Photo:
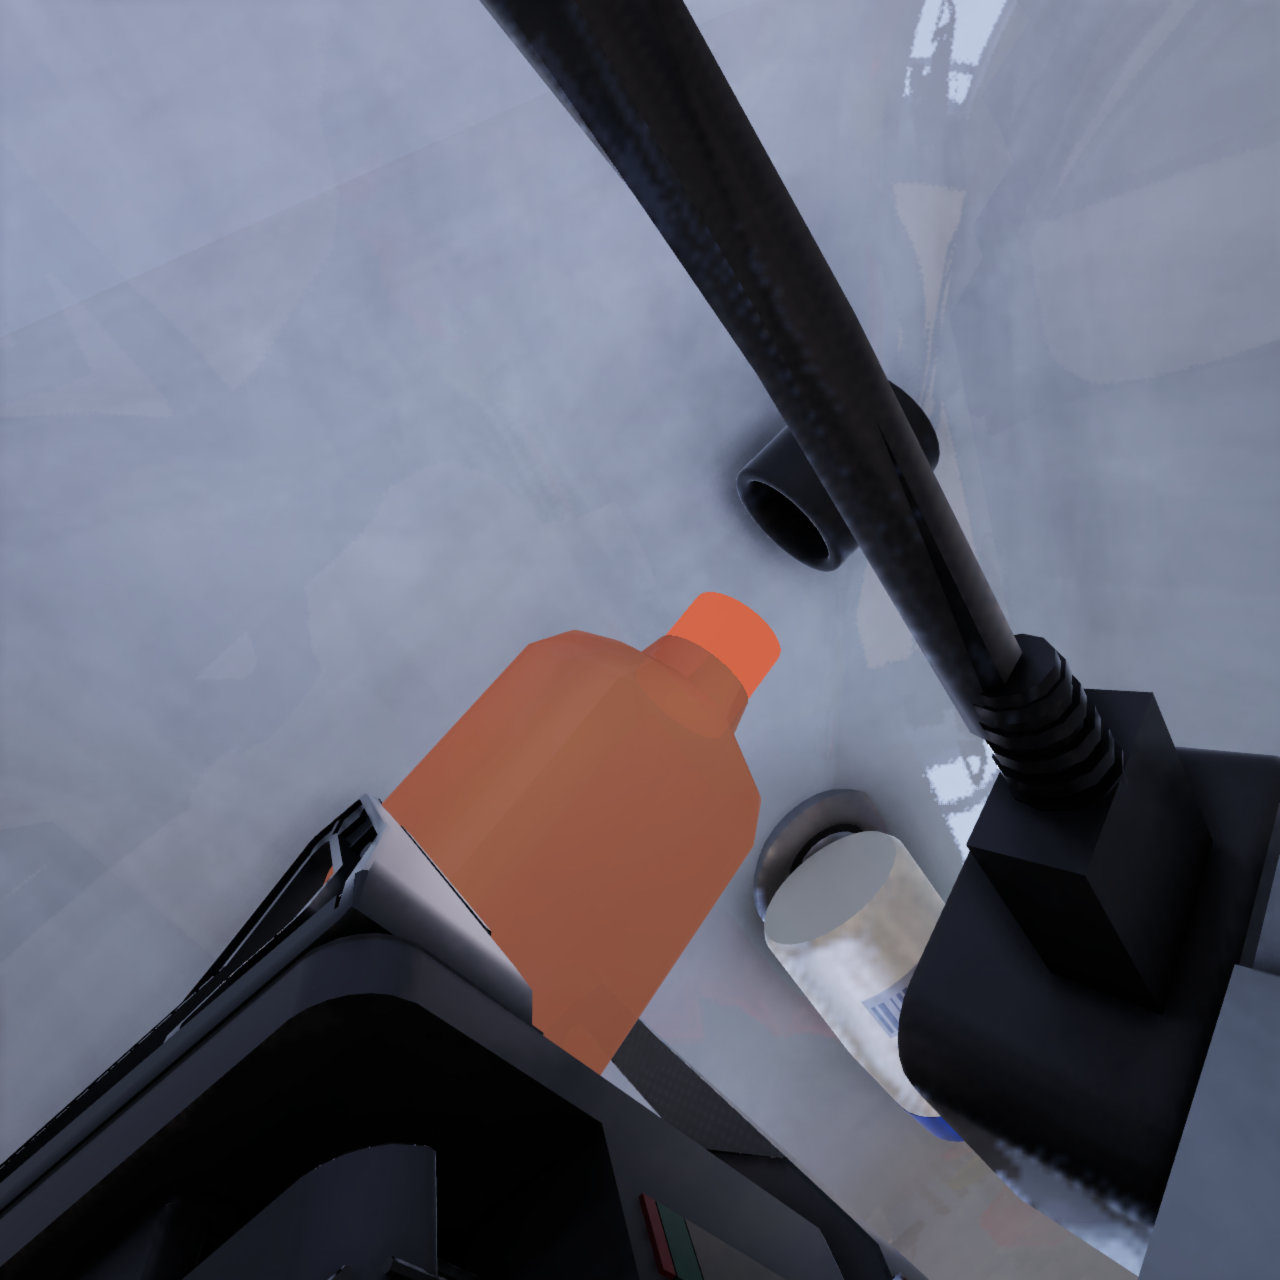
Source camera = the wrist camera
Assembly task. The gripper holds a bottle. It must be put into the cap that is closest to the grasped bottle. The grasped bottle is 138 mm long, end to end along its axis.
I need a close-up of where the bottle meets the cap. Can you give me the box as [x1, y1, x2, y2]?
[420, 400, 1050, 1030]
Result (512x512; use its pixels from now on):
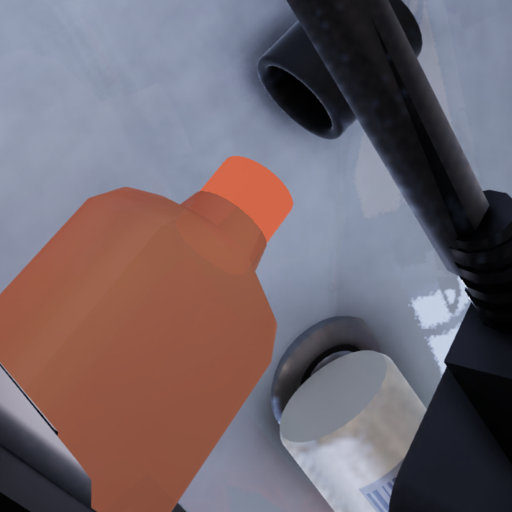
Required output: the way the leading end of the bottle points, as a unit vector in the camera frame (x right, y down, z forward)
[0.60, -0.72, 0.35]
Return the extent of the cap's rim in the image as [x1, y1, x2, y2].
[263, 66, 330, 133]
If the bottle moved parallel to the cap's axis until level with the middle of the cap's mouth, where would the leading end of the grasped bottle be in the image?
(315, 126)
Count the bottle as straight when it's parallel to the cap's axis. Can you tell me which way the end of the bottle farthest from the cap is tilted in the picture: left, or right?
Right
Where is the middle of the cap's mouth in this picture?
(296, 101)
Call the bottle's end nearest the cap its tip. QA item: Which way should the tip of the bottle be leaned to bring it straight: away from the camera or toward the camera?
The tip should be leaned 15.6° toward the camera.
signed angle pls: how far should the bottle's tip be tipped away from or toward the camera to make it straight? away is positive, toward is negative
-15.6°
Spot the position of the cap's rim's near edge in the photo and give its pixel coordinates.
(306, 88)
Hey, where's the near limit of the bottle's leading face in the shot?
(271, 171)
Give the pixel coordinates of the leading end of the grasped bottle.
(257, 185)
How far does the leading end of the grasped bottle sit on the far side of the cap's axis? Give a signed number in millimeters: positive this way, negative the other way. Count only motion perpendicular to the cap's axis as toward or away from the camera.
4.1
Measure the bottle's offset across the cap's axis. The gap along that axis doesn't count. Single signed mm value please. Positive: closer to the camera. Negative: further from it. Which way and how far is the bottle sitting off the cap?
-4.1
